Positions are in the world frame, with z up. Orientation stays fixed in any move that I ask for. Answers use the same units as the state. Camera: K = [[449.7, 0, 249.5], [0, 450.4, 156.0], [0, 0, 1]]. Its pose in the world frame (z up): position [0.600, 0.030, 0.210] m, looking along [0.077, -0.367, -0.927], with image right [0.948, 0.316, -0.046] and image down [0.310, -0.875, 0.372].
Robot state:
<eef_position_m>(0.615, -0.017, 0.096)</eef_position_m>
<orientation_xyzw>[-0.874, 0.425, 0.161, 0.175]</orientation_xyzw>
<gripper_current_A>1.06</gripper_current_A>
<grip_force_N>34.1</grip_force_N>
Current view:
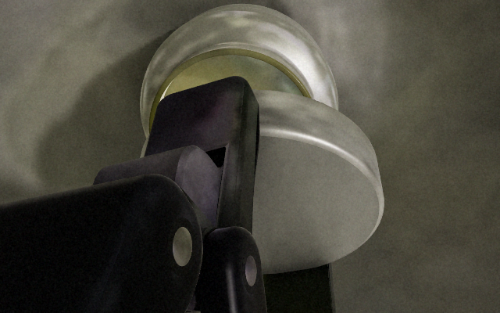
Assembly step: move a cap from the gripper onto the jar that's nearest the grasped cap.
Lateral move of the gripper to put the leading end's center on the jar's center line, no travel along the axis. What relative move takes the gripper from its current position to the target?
(-0.009, -0.003, 0.000)
